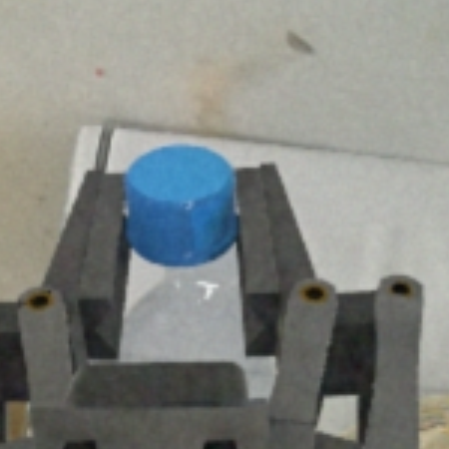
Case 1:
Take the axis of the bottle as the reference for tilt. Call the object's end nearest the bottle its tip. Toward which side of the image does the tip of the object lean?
Right
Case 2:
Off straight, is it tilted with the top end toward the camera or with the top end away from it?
Top away
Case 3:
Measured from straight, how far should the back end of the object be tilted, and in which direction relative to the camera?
6.3°, toward the camera
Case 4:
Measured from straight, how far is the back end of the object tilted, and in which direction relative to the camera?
6.3°, away from the camera
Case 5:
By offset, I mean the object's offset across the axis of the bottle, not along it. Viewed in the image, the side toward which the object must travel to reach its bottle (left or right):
Right
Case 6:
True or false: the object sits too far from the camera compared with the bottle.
True
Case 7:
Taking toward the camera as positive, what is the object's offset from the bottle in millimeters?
-6.2 mm
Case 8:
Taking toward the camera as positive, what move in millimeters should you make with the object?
6.2 mm
